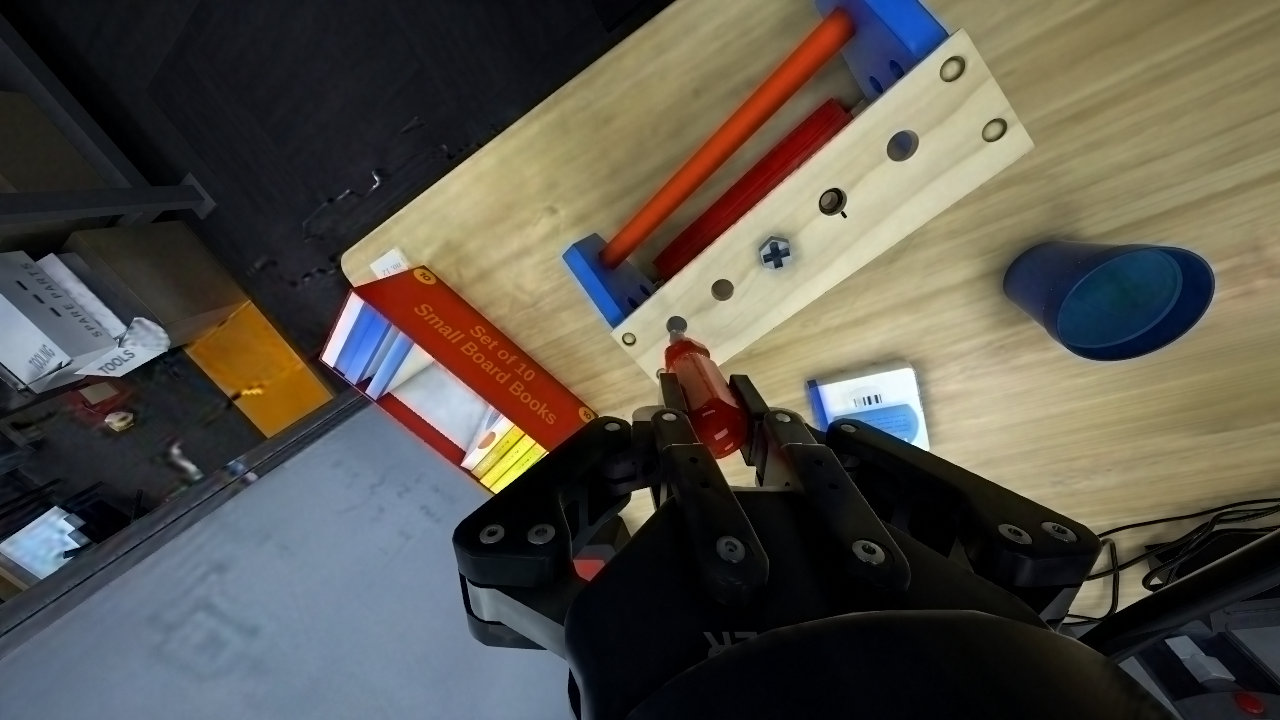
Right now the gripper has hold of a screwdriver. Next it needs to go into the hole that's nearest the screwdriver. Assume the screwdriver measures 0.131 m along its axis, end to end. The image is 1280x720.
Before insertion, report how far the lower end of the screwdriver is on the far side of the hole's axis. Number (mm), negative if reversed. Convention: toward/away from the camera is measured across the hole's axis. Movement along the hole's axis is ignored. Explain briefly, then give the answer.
Leading end at (674, 332), hole at (676, 325)
Gap along the axis ≈ 18.1 mm
Pushed straight in, it lands at (678, 322)
Its miss has a component of 3.5 px to the near side
Scale that way ≈ 1.32 px/mm
Offset = 3.5 / 1.32 = 2.7 mm
Final answer: -2.7

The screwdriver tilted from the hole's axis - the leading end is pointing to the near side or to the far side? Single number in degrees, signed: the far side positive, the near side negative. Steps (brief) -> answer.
Leading end at (674, 332)
50 mm back along its center line: (685, 357)
If it were straight, that would be at (662, 366)
The difference has a component of 14.3 px to the near side
At about 1.61 px/mm, that's 14.3 / 1.61 = 8.9 mm
Its rear end leans asin(8.9 / 50) = 10° that way, so its leading end points to the far side
Final answer: +10

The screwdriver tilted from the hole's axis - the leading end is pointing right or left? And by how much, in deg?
left, 12°

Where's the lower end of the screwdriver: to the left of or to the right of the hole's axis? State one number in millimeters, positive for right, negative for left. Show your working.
Leading end at (674, 332), hole at (676, 325)
Gap along the axis ≈ 18.1 mm
Pushed straight in, it lands at (678, 322)
Its miss has a component of 0.1 px right
Scale that way ≈ 1.42 px/mm
Offset = 0.1 / 1.42 = 0.1 mm
Final answer: +0.1

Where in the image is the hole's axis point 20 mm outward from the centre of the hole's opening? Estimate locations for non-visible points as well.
(672, 336)

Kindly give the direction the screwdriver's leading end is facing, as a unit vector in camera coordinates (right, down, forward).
[-0.03, -0.34, 0.94]
